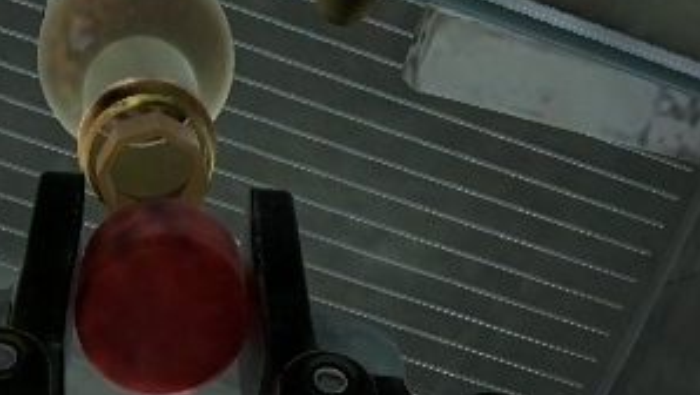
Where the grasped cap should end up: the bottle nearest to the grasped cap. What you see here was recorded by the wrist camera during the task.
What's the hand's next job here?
Move the grasped cap 3.4 mm toward the viewer. Then guide it straight on.
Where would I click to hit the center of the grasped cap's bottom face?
(161, 276)
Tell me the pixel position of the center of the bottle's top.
(152, 182)
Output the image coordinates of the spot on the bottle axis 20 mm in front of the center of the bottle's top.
(158, 226)
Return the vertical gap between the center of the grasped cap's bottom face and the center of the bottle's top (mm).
31.0
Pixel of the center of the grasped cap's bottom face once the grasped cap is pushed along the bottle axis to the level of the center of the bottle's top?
(152, 201)
